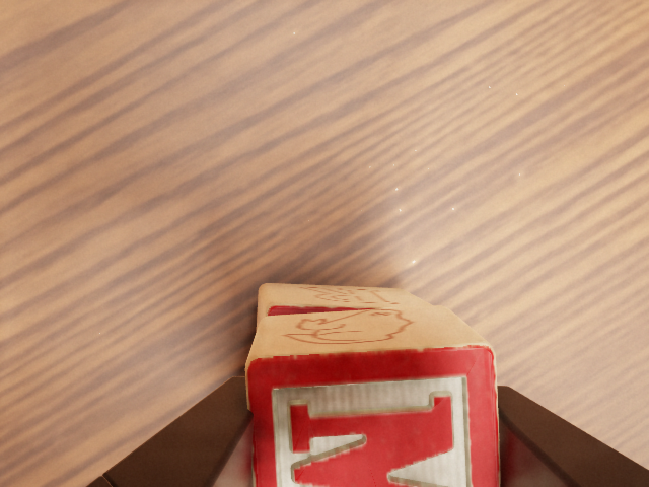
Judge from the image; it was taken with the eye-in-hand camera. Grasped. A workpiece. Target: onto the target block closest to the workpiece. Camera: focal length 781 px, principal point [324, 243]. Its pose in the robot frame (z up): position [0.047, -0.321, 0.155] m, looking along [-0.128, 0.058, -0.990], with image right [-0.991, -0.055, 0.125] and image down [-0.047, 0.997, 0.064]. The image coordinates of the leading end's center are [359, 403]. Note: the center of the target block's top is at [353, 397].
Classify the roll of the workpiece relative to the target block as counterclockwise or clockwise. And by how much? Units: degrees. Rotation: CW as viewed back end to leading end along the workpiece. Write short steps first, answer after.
Across its leading end, its midline runs from [264, 409] to [453, 398]
Matched to the target block, that would run from [264, 399] to [453, 408]
So it's rolled about 6° counterclockwise
Answer: Counterclockwise, 6°
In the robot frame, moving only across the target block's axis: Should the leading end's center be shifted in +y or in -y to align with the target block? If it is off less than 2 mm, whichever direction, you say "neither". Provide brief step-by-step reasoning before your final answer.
Move right ≈ -0.2 mm, along [-1.00, -0.06, 0.00]
Move down in the image ≈ 0.2 mm, along [-0.06, 1.00, 0.00]
y: -0.2 × -0.06 + 0.2 × 1.0 = 0.2 mm
Answer: neither
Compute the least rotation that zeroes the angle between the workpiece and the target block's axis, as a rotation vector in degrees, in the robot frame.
[1, -6, 0]
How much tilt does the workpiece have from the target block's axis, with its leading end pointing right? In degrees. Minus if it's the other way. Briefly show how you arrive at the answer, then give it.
Leading end at [359, 403]
20 mm back along its center line: [370, 446]
If it were straight, that would be at [385, 444]
The difference has a component of 14.8 px left
At about 7.45 px/mm, that's 14.8 / 7.45 = 2.0 mm
Its back end leans asin(2.0 / 20) = 6° that way, so its leading end points right
Answer: +6
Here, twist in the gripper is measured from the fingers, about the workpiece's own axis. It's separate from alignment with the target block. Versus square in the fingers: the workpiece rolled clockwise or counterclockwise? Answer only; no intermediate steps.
Counterclockwise
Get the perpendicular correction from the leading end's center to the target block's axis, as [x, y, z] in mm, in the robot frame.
[0.2, 0.2, 0.0]
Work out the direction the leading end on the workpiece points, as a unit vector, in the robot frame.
[-0.10, -0.01, -1.00]
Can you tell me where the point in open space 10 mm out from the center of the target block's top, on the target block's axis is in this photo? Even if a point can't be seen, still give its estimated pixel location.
[363, 415]
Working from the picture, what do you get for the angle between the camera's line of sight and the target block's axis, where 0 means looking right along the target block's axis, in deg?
17°
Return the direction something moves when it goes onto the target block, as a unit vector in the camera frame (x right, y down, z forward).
[-0.13, -0.06, 0.99]
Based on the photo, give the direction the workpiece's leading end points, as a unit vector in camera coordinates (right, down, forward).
[-0.03, -0.07, 1.00]
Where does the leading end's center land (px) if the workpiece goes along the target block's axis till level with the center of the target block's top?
[354, 396]
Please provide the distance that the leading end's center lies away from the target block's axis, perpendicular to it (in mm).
0.3 mm
